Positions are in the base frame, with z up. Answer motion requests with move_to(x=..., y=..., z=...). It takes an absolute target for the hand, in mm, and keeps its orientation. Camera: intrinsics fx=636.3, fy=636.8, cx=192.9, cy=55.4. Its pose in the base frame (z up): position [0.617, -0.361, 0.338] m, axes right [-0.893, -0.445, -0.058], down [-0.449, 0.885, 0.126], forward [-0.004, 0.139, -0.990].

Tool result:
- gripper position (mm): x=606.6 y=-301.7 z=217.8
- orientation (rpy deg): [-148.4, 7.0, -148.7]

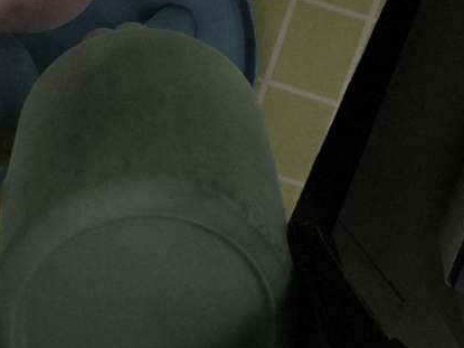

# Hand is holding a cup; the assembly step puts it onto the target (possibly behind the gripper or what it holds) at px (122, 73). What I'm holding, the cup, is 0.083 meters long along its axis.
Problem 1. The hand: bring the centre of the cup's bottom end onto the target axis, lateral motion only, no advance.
move_to(x=623.6, y=-317.3, z=217.8)
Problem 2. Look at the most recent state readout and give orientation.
[-148.4, 7.0, -148.7]
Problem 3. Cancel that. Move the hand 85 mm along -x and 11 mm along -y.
move_to(x=521.6, y=-312.7, z=217.8)
